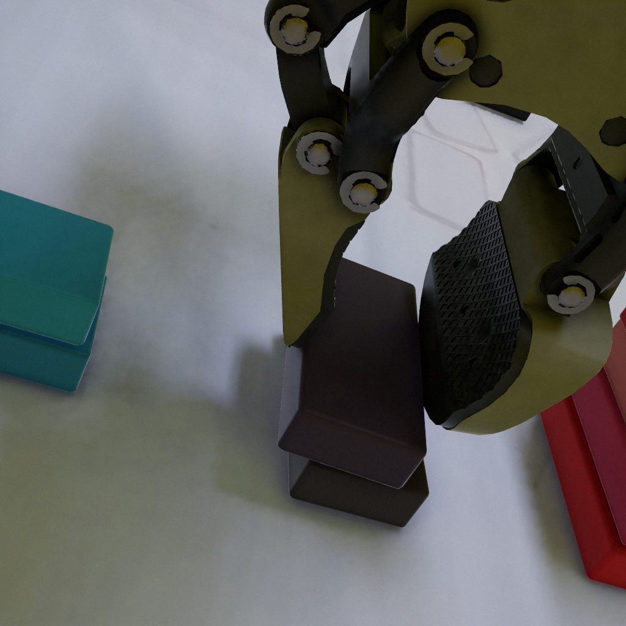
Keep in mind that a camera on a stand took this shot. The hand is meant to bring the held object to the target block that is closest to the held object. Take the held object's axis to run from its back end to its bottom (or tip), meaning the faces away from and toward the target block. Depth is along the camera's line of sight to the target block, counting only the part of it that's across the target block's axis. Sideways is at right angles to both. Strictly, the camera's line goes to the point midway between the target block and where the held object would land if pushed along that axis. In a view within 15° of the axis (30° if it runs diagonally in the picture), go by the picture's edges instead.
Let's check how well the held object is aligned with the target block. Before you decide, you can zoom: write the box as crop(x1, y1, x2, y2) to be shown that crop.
crop(130, 240, 500, 610)
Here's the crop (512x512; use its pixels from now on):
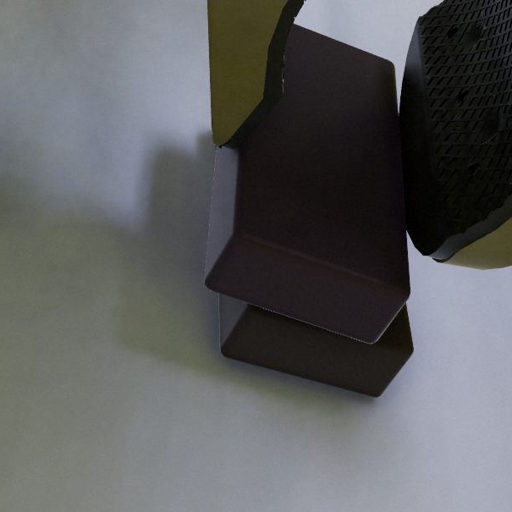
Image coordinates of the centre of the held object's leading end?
(292, 190)
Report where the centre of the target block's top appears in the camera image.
(321, 202)
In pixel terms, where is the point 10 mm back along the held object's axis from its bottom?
(318, 149)
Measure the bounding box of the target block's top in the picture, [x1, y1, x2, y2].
[237, 72, 419, 355]
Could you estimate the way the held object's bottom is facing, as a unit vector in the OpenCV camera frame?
[-0.40, 0.71, 0.58]
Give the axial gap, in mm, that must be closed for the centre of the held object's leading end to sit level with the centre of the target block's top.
4 mm
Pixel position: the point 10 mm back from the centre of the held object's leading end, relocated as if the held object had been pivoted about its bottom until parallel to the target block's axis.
(318, 148)
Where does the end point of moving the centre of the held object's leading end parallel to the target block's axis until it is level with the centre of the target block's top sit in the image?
(282, 206)
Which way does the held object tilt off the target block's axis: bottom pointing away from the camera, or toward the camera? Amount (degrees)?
away, 1°
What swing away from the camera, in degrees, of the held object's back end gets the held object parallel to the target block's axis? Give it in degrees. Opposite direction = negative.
+1
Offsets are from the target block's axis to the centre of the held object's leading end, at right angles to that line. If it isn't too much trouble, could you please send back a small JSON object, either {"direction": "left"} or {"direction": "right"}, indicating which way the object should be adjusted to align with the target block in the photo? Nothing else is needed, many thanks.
{"direction": "right"}
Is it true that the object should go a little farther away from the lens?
Yes
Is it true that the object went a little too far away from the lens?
No
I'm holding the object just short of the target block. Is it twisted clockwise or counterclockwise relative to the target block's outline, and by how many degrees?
Clockwise, 4 degrees.
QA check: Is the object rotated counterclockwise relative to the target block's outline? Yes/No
No
